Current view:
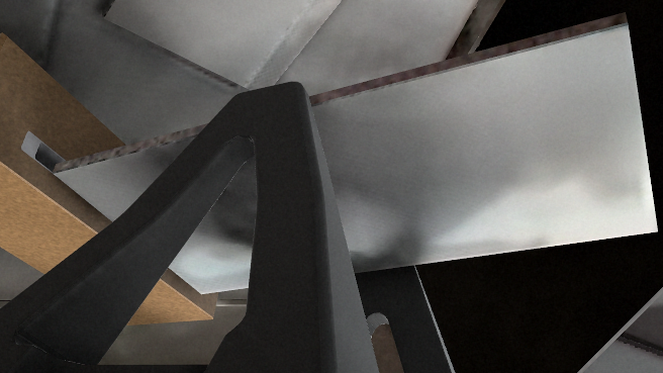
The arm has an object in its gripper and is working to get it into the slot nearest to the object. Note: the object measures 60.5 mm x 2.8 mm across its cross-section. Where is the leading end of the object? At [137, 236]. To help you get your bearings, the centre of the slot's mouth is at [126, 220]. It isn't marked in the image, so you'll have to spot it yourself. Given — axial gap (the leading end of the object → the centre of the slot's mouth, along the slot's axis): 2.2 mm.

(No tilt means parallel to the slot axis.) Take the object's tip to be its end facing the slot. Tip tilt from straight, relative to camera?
2° toward the camera.
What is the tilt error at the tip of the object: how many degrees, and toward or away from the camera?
2° toward the camera
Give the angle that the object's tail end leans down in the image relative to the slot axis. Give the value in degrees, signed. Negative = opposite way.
-2
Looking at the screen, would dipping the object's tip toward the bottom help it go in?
No
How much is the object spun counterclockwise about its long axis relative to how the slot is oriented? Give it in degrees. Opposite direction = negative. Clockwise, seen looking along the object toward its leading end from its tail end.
-1
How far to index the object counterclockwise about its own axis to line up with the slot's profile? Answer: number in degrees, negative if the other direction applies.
+1
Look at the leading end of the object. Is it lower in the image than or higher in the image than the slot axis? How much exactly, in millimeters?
5 mm lower
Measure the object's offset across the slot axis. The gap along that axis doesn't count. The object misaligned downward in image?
Yes
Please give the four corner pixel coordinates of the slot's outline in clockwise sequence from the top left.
[40, 141], [196, 267], [193, 281], [34, 158]
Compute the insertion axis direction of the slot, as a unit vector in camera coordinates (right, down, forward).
[-0.87, 0.14, 0.47]
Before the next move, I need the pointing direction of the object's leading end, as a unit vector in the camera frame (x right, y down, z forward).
[-0.88, 0.17, 0.44]
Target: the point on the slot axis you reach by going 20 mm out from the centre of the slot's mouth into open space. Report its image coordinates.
[191, 209]
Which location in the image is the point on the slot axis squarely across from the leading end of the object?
[133, 218]
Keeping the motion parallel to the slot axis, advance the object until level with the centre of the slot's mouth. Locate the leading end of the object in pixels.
[130, 237]
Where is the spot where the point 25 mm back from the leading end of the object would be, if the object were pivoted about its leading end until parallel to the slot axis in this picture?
[220, 224]
